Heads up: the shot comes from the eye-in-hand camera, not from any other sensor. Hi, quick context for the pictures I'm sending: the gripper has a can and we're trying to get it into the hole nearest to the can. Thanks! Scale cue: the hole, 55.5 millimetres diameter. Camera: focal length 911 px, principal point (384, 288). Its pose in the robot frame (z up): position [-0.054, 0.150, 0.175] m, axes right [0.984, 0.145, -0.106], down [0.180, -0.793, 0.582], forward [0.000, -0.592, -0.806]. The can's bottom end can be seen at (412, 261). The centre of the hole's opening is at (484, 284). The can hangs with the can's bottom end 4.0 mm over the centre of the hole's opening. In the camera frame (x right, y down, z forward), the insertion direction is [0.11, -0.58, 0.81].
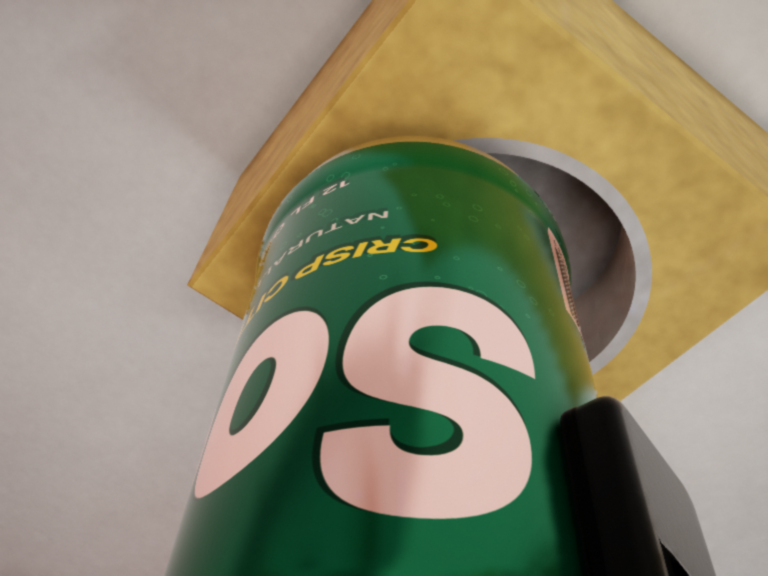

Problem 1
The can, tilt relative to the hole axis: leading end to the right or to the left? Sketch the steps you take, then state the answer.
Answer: Leading end at (412, 261)
50 mm back along its center line: (407, 463)
If it were straight, that would be at (383, 464)
The difference has a component of 24.2 px to the right
At about 7.24 px/mm, that's 24.2 / 7.24 = 3.3 mm
Its tail end leans asin(3.3 / 50) = 4° that way, so its leading end points to the left
Answer: Left
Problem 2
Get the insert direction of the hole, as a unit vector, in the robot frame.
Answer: [0.00, 0.00, -1.00]
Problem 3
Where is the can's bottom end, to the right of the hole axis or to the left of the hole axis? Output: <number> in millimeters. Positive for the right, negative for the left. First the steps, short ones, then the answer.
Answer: Leading end at (412, 261), hole at (484, 284)
Gap along the axis ≈ 4.0 mm
Pushed straight in, it lands at (414, 249)
Its miss has a component of 72.6 px to the left
Scale that way ≈ 5.34 px/mm
Offset = 72.6 / 5.34 = 13.6 mm
Answer: -13.6
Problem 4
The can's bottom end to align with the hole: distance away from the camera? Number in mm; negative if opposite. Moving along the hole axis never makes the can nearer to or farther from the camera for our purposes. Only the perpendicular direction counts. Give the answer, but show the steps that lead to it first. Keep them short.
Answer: Leading end at (412, 261), hole at (484, 284)
Gap along the axis ≈ 4.0 mm
Pushed straight in, it lands at (414, 249)
Its miss has a component of 29.1 px nearer to the camera
Scale that way ≈ 4.39 px/mm
Offset = 29.1 / 4.39 = 6.6 mm
Answer: +6.6
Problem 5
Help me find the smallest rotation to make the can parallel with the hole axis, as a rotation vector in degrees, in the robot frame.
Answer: [1, -4, 0]
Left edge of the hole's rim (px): (339, 272)
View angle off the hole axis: 35°
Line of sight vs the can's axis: 34°
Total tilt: 4°
